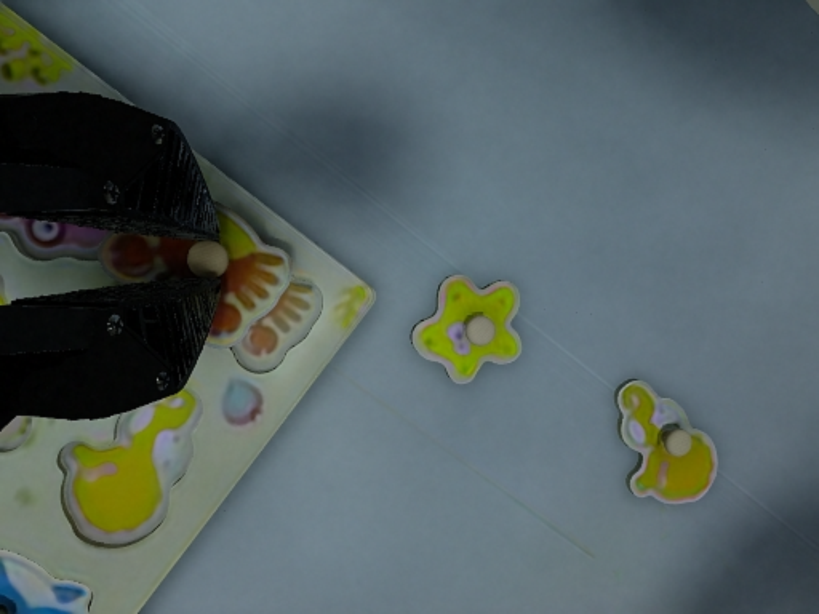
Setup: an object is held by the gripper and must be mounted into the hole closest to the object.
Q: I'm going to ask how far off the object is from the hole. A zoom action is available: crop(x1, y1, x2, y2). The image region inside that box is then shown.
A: crop(30, 30, 430, 430)
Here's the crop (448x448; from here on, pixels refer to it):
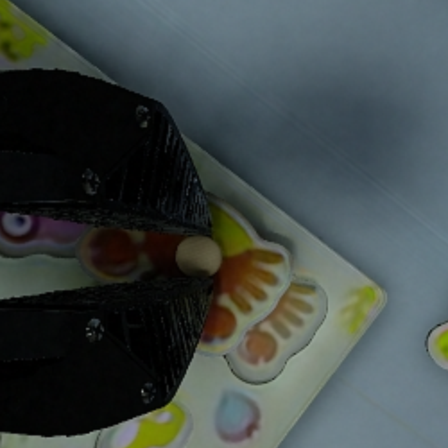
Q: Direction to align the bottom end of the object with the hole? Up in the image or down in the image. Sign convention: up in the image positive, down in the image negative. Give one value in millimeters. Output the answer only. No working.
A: -15.0
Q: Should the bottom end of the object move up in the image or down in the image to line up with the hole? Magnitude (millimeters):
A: Down, 15.0 mm
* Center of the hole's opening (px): [235, 299]
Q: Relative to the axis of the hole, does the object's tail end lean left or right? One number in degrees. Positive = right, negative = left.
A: 10.5
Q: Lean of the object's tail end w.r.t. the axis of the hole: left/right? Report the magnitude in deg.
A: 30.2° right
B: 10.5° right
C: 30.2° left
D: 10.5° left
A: B
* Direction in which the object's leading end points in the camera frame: [-0.37, -0.09, 0.93]
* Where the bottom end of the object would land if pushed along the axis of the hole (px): [201, 258]
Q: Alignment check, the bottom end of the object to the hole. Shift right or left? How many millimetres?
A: Right, 11.3 mm
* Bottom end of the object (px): [189, 259]
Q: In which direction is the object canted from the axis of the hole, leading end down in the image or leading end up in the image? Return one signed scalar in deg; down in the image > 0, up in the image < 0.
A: 0.2
